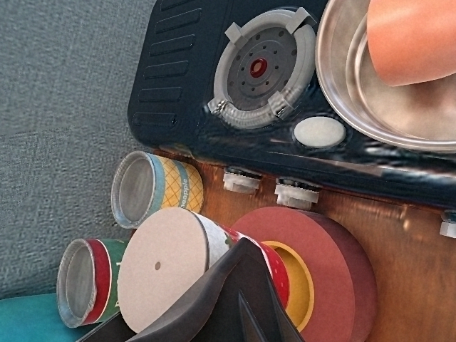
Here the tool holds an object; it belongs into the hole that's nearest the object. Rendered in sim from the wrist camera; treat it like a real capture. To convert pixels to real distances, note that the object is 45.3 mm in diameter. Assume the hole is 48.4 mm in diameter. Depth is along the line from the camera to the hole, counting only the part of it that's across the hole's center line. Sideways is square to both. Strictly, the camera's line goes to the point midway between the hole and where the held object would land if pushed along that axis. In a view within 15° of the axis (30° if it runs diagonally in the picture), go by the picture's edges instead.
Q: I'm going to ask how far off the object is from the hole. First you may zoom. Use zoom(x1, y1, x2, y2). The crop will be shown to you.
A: zoom(140, 72, 410, 342)
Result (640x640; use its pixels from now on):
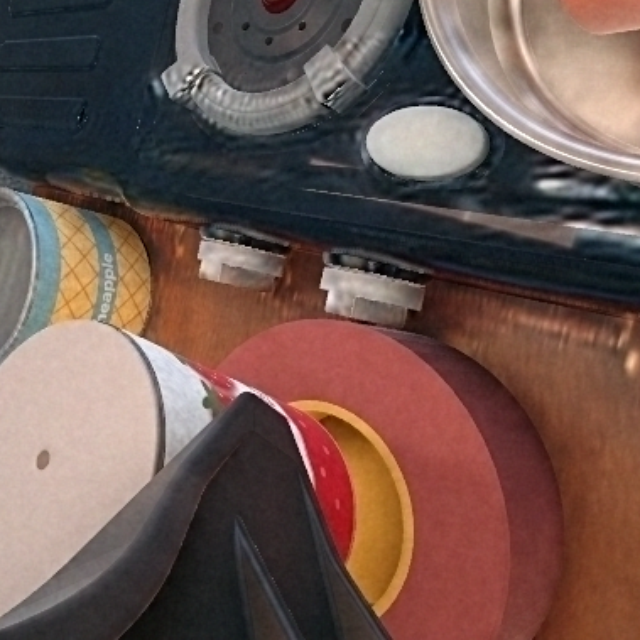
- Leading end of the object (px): (259, 511)
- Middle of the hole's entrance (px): (311, 512)
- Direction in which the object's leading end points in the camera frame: [0.58, 0.40, 0.71]
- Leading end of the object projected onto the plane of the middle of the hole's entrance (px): (331, 499)
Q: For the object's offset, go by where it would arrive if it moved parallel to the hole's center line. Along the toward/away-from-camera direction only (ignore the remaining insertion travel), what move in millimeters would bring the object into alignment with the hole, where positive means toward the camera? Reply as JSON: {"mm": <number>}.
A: {"mm": -6.6}
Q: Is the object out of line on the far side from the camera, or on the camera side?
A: On the camera side, 6.6 mm.
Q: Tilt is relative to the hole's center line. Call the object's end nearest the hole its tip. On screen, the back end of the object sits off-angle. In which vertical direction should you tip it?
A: Down
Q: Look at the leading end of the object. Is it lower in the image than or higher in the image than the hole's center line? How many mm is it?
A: 2.1 mm higher
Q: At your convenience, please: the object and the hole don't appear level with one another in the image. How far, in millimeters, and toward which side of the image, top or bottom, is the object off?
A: Toward the top, 2.1 mm
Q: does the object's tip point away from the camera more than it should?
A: yes
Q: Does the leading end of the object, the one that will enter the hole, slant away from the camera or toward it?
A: away
